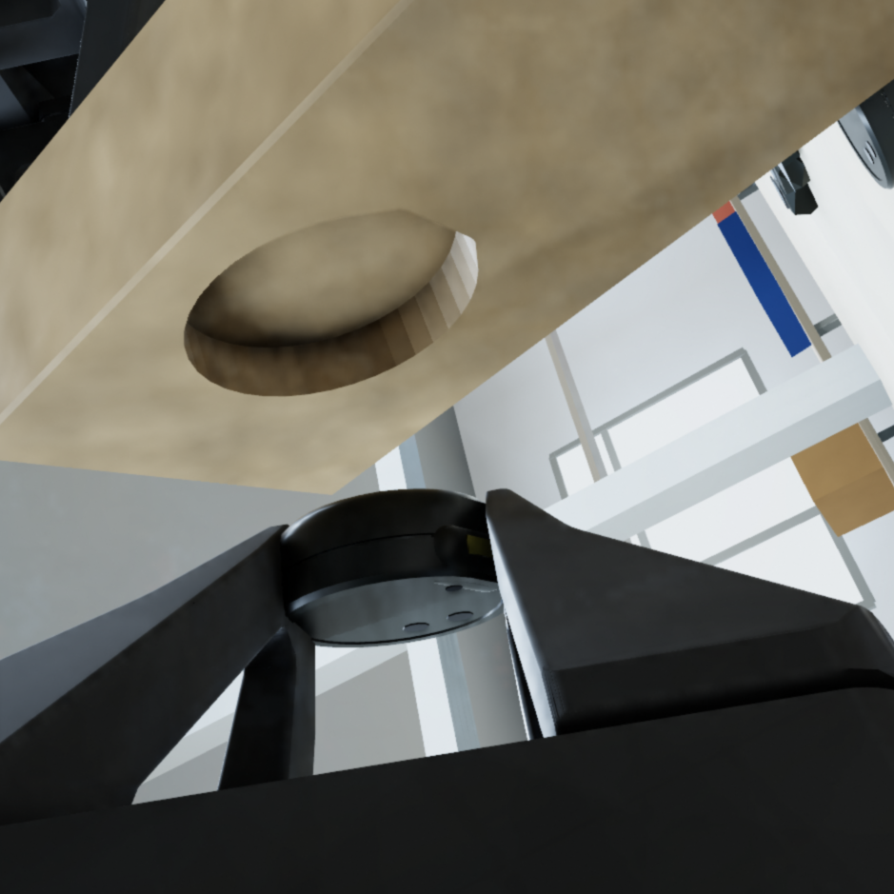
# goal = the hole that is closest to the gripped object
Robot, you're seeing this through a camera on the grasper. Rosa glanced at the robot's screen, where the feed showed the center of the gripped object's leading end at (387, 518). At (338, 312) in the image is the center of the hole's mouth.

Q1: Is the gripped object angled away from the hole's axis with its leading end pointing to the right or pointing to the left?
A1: right
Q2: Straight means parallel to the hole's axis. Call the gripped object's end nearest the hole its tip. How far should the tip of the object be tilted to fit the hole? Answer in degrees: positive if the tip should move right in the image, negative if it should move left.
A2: -11°
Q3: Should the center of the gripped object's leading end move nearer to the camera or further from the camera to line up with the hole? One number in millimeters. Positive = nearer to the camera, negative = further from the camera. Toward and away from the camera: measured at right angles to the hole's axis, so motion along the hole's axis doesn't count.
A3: 20.6
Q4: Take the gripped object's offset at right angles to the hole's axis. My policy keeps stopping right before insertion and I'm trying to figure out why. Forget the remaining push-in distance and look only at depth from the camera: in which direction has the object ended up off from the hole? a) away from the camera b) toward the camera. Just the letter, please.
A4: a
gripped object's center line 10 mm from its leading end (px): (396, 594)
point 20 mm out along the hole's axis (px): (391, 461)
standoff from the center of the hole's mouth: 18.1 mm
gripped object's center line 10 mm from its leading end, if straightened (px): (412, 590)
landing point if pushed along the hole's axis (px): (345, 397)
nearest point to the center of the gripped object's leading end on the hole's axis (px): (386, 446)
